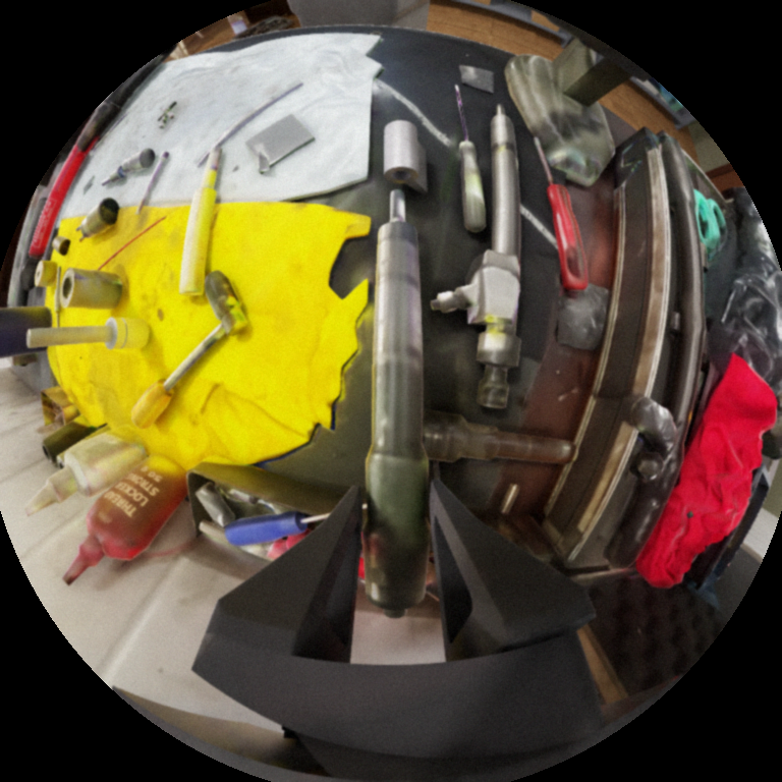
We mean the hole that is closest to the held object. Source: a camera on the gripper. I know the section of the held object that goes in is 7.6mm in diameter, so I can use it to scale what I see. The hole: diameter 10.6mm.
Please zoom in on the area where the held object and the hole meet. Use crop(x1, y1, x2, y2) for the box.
crop(330, 150, 440, 260)
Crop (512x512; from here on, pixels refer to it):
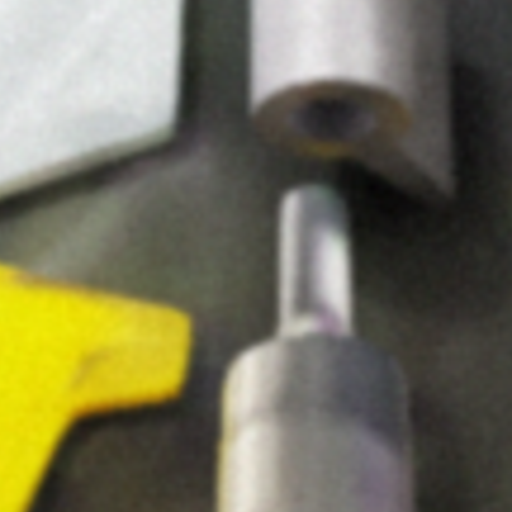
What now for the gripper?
Swing the held object's rear end 16° further from the camera, pivoting on its leading end. Shift the held object 2 mm to the right and 3 mm further from the camera. Then slide it straight in.
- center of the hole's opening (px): [332, 121]
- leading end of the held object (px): [314, 202]
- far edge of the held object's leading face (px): [314, 223]
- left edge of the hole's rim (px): [286, 121]
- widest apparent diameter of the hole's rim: 89 px
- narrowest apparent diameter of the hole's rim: 44 px
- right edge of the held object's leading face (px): [346, 202]
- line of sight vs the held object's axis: 45°
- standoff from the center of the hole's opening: 14 mm
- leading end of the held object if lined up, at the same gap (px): [333, 214]
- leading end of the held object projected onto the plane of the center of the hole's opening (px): [313, 108]
